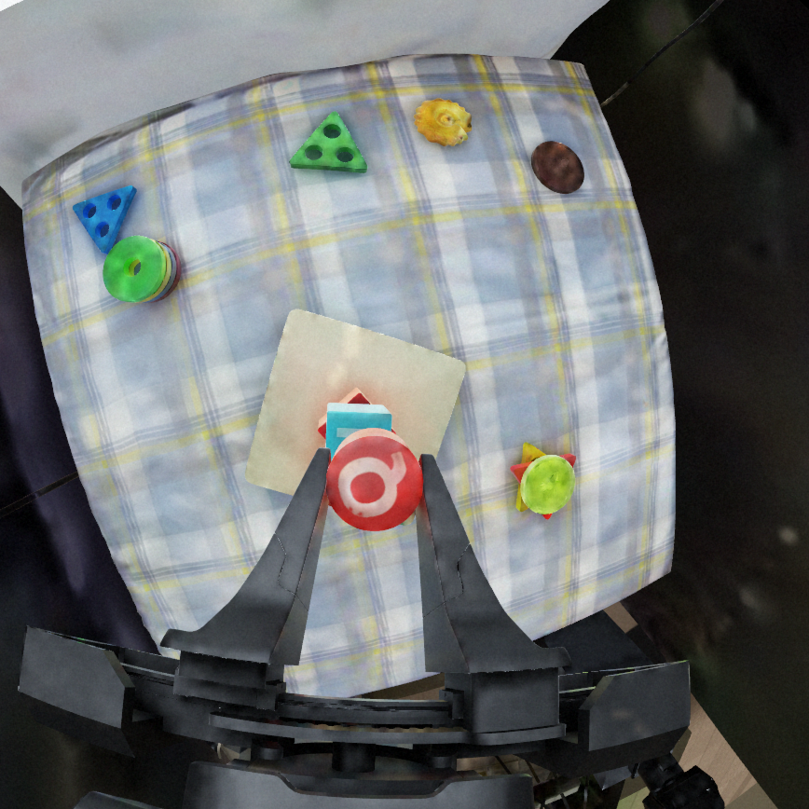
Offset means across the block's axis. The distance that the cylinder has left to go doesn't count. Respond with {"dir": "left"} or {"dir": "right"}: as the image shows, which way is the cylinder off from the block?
{"dir": "right"}

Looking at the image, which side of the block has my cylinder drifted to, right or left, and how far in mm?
Right, 3.6 mm

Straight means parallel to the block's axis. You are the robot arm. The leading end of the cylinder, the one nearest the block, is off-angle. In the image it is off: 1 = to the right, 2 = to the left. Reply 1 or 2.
1

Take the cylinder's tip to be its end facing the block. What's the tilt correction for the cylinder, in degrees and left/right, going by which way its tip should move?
4.5° left

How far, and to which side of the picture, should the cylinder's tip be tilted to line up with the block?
4.5° to the left

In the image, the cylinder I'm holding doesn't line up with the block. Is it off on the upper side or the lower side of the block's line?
lower

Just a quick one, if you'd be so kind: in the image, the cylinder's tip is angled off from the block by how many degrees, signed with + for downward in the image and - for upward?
+5.4°

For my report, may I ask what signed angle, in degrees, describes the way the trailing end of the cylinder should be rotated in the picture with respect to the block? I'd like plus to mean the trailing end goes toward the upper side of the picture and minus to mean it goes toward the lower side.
-5.4°

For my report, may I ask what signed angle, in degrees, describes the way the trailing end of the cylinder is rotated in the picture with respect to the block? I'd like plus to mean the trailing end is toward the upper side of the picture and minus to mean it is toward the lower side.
+5.4°
